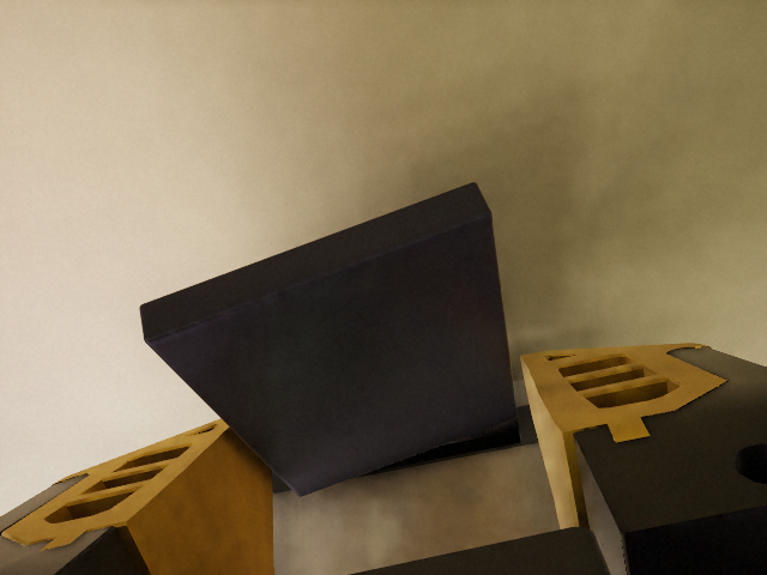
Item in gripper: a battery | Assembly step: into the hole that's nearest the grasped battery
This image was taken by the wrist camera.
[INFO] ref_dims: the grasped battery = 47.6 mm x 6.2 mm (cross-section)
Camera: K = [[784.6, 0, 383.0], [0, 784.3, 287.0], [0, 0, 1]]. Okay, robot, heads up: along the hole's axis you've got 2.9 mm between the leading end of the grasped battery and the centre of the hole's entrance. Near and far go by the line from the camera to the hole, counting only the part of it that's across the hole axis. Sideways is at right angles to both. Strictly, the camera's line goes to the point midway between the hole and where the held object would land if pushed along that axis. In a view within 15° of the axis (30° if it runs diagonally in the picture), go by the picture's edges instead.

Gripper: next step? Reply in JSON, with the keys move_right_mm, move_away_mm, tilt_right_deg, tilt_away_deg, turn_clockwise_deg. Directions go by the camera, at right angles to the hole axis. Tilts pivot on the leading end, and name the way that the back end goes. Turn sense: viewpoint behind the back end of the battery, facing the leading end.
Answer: {"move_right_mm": -0.4, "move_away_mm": 0.4, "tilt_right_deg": -1, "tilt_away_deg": 0, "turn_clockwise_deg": 10}
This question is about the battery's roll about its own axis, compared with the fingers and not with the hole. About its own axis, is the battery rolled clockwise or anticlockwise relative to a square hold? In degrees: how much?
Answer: Anticlockwise, 9°
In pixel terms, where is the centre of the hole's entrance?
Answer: [404, 448]
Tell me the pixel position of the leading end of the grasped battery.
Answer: [404, 444]
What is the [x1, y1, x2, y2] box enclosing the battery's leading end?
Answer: [292, 391, 518, 498]
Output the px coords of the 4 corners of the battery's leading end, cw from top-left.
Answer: [292, 470], [507, 391], [518, 418], [299, 498]
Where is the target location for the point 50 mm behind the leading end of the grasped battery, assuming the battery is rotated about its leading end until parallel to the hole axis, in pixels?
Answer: [346, 335]
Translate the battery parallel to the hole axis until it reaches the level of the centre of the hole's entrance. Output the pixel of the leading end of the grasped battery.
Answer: [406, 449]
